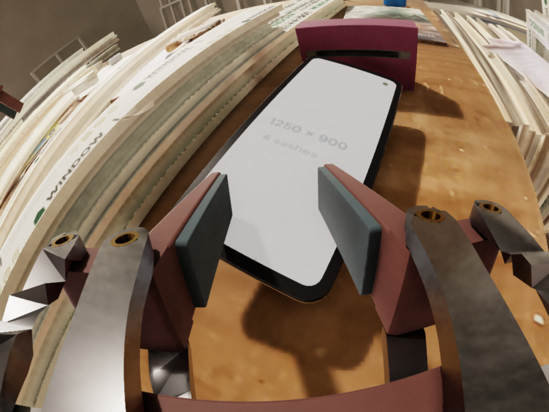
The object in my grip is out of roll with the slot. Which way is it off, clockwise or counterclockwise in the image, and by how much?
Clockwise, by 13°.

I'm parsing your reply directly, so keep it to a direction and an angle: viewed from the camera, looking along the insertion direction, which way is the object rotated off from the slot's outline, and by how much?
clockwise 13°

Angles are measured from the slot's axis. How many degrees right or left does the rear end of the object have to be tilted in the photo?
13° right.

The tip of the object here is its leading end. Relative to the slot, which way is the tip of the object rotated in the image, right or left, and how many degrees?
Right, 13 degrees

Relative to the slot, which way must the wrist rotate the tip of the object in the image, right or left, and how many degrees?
Left, 13 degrees
